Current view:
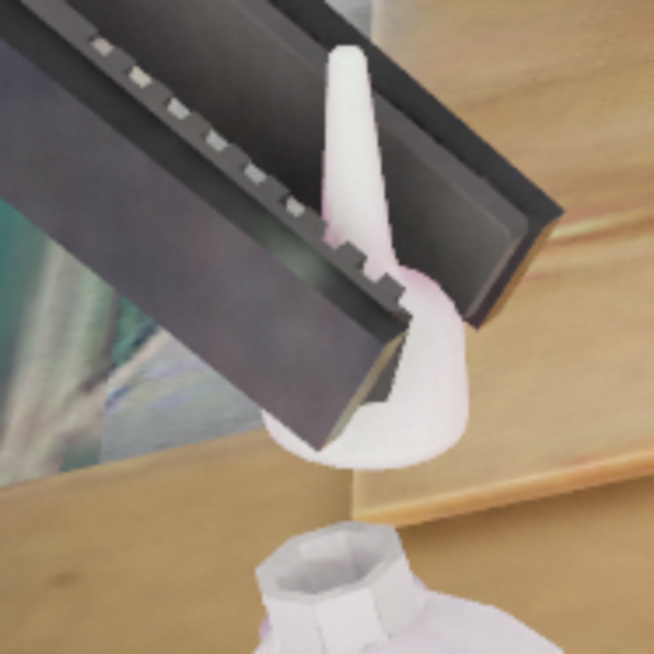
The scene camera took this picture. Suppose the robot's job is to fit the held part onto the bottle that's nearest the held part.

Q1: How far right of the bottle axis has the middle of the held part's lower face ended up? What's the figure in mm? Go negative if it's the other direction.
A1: 6
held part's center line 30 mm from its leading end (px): (353, 103)
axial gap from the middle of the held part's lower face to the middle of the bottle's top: 9 mm
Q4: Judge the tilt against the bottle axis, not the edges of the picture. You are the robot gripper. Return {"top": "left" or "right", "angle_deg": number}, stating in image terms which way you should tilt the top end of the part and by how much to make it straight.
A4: {"top": "left", "angle_deg": 11}
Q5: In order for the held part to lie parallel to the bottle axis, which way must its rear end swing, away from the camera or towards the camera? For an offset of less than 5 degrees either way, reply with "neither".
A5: away
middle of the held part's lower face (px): (366, 422)
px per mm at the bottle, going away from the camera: 5.8
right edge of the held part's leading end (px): (468, 410)
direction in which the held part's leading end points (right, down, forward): [0.03, 0.83, 0.56]
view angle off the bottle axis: 62 degrees
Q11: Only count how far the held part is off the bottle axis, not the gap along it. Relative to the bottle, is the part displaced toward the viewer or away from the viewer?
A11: Away from the viewer
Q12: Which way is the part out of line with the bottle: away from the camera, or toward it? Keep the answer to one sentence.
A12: It is out of line away from the camera.
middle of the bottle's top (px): (329, 561)
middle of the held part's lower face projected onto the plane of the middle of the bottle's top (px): (392, 514)
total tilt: 14 degrees
